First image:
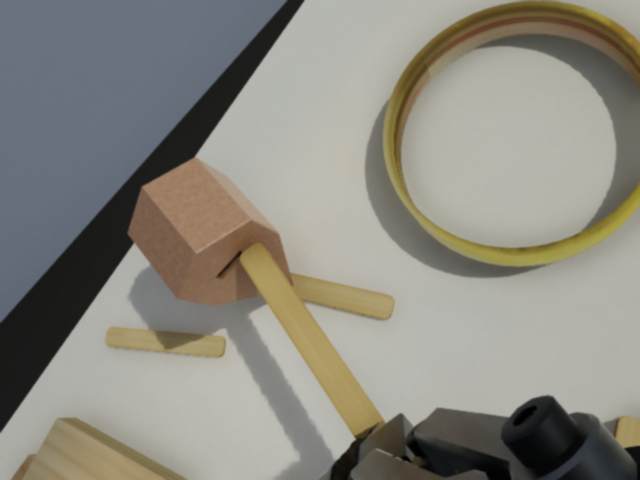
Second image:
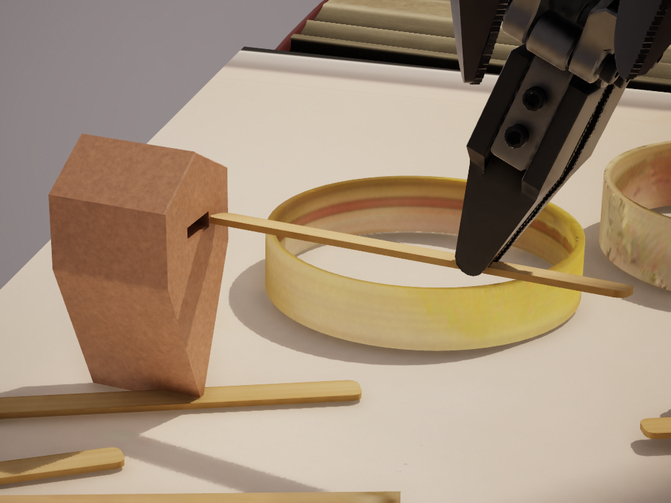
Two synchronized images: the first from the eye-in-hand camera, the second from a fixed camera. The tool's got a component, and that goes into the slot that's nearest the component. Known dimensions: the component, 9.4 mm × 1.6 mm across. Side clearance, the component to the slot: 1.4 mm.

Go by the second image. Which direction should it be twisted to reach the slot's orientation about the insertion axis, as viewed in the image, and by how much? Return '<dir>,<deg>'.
counterclockwise,13.0
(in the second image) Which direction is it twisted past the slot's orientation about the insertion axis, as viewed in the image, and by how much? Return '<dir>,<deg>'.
clockwise,13.0
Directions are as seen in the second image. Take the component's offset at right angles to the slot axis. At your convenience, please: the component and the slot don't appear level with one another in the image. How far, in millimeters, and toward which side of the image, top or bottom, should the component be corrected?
Toward the bottom, 3.3 mm
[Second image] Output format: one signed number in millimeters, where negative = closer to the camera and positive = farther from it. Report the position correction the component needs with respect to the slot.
-7.6
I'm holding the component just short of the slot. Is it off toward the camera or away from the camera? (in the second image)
It's off away from the camera.
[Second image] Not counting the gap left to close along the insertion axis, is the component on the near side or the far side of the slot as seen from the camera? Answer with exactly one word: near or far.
far
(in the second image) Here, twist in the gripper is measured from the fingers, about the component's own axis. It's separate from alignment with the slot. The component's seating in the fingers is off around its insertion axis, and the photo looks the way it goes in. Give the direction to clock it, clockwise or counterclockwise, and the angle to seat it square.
counterclockwise, 9.2°
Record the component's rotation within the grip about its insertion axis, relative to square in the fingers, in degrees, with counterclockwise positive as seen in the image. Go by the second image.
-9.2°
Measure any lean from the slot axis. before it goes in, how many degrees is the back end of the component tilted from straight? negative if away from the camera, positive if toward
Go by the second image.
+6.4°
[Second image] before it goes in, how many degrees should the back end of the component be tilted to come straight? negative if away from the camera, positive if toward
-6.4°
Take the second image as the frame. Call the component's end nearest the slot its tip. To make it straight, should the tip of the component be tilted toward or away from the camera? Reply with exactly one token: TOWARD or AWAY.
TOWARD
